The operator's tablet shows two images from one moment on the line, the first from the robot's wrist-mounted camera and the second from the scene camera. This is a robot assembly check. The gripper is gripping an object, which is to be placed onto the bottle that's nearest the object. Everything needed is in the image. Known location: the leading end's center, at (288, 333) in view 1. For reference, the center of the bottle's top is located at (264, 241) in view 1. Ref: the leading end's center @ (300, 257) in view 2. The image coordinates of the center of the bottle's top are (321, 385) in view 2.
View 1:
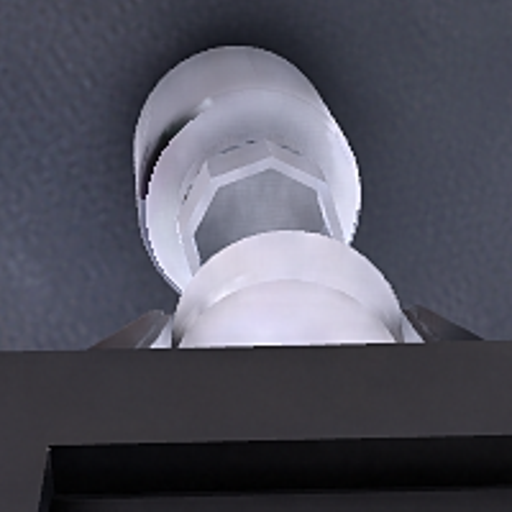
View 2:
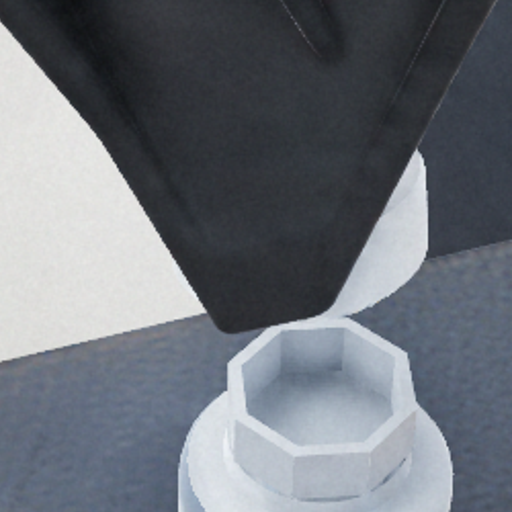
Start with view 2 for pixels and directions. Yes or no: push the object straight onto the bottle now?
No. Tilt the object's tail end 7 deg right and 10 deg closer to the camera, pivoting on its leading end. Shift the object 3.1 mm right. Then guide it straight on.
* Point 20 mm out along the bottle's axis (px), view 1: (288, 308)
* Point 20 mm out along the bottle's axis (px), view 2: (329, 258)
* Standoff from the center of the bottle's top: 19.4 mm
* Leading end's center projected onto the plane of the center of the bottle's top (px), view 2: (294, 381)
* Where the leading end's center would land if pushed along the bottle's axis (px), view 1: (265, 265)
